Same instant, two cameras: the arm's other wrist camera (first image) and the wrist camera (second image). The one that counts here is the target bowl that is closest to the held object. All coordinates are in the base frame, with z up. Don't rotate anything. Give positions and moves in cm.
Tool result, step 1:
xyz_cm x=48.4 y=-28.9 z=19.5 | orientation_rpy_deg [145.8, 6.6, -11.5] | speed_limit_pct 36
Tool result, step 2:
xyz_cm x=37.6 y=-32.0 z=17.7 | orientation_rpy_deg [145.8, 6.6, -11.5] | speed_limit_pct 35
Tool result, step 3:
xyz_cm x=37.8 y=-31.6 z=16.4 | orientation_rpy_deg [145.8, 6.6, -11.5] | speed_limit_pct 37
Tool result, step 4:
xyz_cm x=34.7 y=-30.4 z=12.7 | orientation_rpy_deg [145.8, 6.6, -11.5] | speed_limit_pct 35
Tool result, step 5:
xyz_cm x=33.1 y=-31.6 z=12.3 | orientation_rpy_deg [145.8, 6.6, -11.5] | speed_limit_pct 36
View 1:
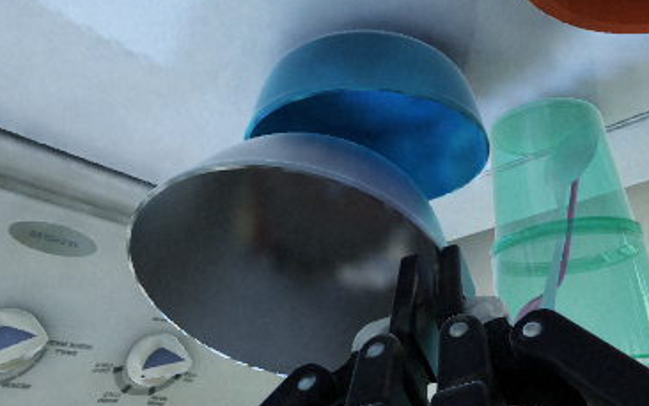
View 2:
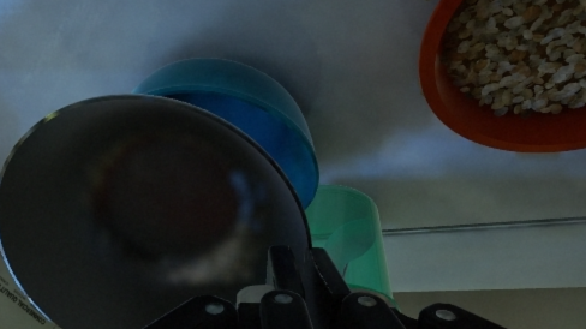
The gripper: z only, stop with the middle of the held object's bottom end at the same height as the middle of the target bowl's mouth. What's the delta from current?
x=0.0 y=0.0 z=-2.6

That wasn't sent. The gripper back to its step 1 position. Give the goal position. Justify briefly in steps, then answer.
Now at x=33.1 y=-31.6 z=12.3
Move by x=15.3 y=2.7 z=7.2
x: 33.1 + 15.3 = 48.4
y: -31.6 + 2.7 = -28.9
z: 12.3 + 7.2 = 19.5
So: x=48.4 y=-28.9 z=19.5

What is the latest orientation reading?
[145.8, 6.6, -11.5]
